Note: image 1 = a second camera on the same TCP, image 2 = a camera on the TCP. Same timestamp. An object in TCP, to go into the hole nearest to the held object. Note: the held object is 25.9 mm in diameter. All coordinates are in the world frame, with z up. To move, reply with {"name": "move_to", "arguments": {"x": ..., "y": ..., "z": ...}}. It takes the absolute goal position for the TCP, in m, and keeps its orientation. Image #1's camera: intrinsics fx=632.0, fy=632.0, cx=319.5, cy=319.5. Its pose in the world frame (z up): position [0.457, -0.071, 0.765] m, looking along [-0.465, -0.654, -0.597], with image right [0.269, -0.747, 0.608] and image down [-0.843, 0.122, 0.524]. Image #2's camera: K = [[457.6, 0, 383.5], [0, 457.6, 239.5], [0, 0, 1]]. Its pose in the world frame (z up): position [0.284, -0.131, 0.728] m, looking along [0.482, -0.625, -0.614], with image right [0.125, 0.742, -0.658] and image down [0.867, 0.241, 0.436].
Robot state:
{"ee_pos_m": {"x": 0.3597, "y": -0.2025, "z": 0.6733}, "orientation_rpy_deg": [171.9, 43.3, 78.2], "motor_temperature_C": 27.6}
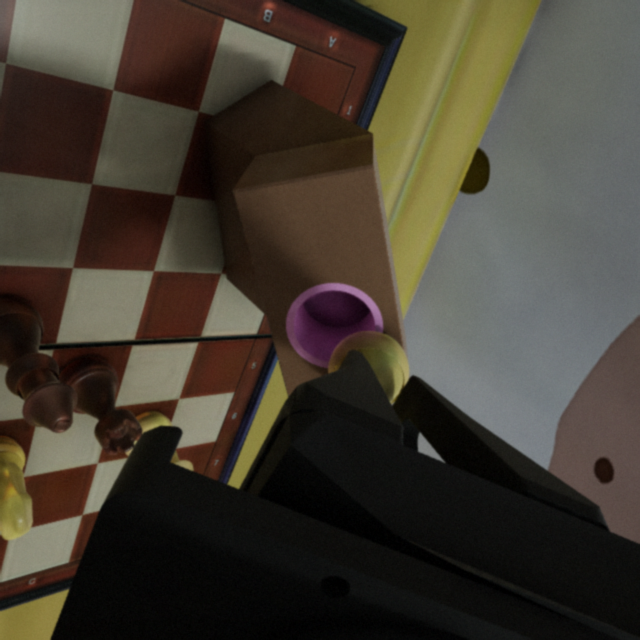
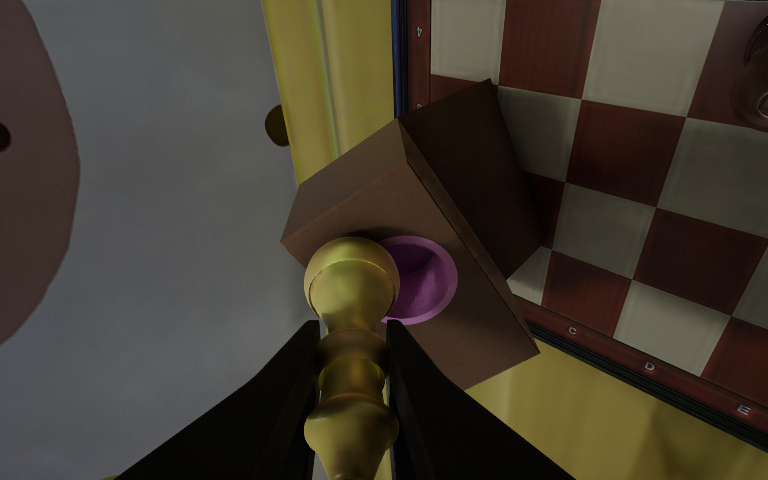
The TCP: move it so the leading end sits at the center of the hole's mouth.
{"name": "move_to", "arguments": {"x": 0.3673, "y": -0.1945, "z": 0.6611}}

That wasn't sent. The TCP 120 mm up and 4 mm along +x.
{"name": "move_to", "arguments": {"x": 0.3637, "y": -0.2025, "z": 0.7933}}
